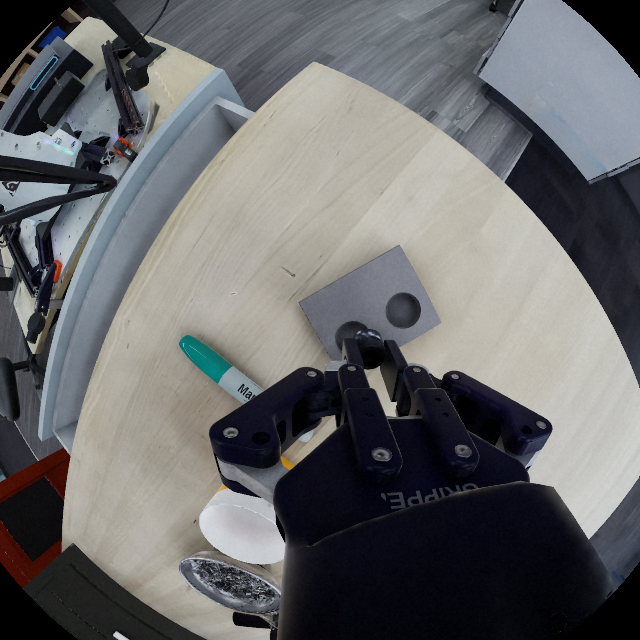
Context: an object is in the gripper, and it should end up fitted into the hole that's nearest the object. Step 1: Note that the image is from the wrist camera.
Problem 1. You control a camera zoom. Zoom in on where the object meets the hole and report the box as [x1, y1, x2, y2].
[280, 290, 390, 400]
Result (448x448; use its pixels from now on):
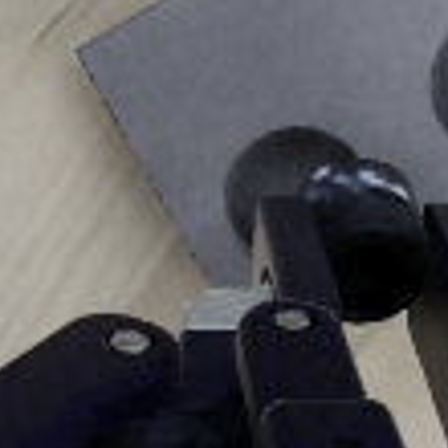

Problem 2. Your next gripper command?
Swing the object's back end 3 degrees left and 27 degrees up in the image, pivoting on its leading end. Move the object 8.6 mm left. Then guide it straight in.

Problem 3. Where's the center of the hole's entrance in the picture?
(297, 201)

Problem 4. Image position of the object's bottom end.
(354, 210)

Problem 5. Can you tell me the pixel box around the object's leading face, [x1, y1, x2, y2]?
[290, 158, 417, 259]

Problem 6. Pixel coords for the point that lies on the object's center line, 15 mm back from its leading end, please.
(364, 270)

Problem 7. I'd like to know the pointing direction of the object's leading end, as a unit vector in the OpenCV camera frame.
[0.03, -0.53, 0.85]

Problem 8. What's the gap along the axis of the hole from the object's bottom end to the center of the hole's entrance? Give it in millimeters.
Can't tell exactly when looking along the axis: probably 8 to 29 mm. A side view would help.

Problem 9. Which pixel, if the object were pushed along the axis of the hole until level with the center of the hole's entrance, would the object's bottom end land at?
(346, 195)

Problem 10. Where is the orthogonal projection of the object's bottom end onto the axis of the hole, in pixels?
(300, 216)
